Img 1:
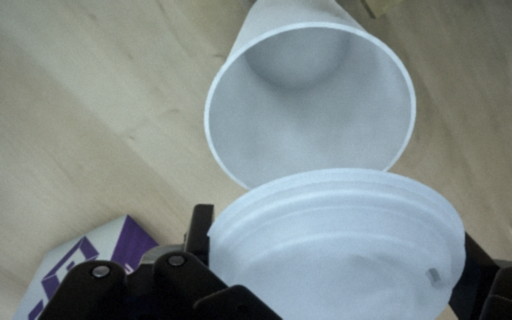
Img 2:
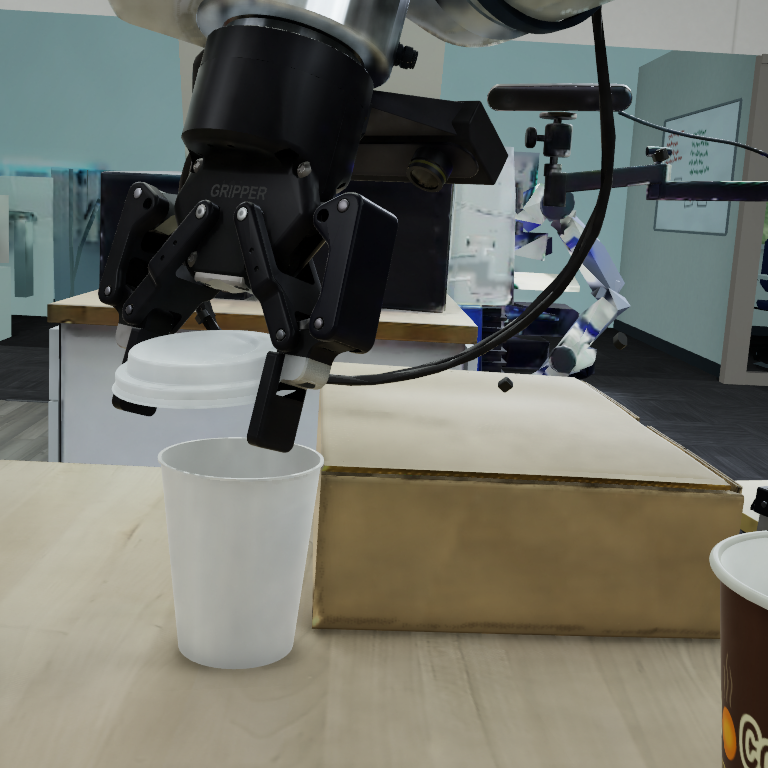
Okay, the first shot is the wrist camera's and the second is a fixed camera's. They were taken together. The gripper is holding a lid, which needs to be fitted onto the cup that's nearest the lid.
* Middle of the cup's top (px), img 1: (308, 126)
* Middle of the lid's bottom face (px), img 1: (330, 260)
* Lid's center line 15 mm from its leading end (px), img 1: (336, 302)
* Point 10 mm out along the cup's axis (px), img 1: (311, 141)
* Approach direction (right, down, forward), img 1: [0.01, -0.58, 0.81]
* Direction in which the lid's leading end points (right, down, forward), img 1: [0.02, -0.67, 0.74]
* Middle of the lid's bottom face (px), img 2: (211, 381)
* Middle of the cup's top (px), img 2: (241, 456)
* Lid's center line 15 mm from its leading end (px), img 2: (209, 347)
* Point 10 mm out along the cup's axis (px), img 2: (242, 435)
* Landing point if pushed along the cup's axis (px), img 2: (209, 469)
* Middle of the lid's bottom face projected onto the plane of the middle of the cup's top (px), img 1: (318, 184)
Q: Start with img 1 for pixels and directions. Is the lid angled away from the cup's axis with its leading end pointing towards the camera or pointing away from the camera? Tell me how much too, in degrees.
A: Towards, 6.3°
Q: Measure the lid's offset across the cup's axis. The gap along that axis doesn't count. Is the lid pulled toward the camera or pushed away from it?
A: pushed
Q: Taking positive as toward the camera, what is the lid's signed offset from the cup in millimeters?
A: -27.9 mm
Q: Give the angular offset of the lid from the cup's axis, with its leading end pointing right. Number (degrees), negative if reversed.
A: 1.5
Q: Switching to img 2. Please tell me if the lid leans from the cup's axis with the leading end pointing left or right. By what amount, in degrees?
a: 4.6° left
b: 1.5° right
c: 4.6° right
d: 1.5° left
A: c
